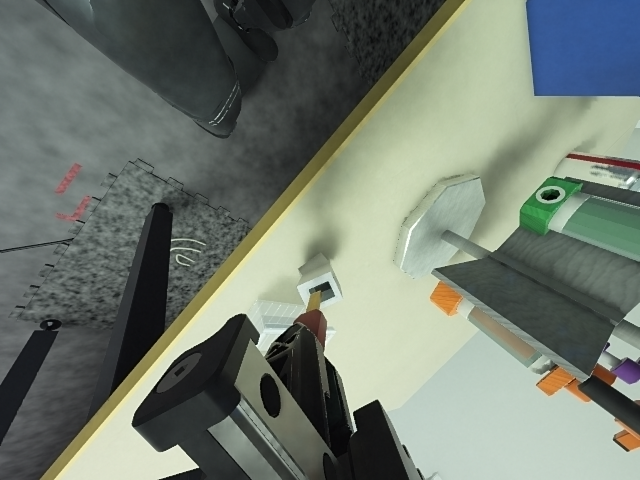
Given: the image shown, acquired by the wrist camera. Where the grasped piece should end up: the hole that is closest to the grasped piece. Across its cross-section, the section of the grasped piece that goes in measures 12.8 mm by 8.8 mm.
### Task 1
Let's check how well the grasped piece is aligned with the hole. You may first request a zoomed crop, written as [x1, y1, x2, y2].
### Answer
[260, 260, 360, 360]
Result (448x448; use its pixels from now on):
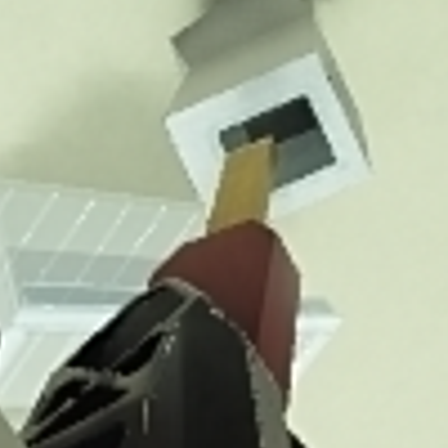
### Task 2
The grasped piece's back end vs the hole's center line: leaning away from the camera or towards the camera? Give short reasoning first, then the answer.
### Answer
If it were straight, the grasped piece would be seen about 17° from end-on
It's seen about 32° from end-on
Its back end leans 32 - 17 = 15° away from the camera, so its leading end points towards the camera
=> Away
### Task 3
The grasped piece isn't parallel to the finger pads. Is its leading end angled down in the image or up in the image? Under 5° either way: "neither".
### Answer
neither
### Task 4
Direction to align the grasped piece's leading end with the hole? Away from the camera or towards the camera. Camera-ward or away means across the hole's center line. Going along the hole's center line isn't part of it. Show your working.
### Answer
Leading end at (253,147), hole at (277,147)
Gap along the axis ≈ 9.3 mm
Pushed straight in, it lands at (255,132)
Its miss has a component of 12.6 px towards the camera
Scale that way ≈ 5.42 px/mm
Offset = 12.6 / 5.42 = 2.3 mm
=> Away
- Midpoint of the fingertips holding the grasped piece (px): (183,330)
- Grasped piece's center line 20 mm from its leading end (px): (237,217)
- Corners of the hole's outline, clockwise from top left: (215,132), (306,92), (338,163), (248,202)
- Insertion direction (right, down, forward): [0.04, -0.05, 1.00]
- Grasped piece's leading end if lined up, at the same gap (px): (275,164)
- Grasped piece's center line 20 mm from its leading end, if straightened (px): (246,186)
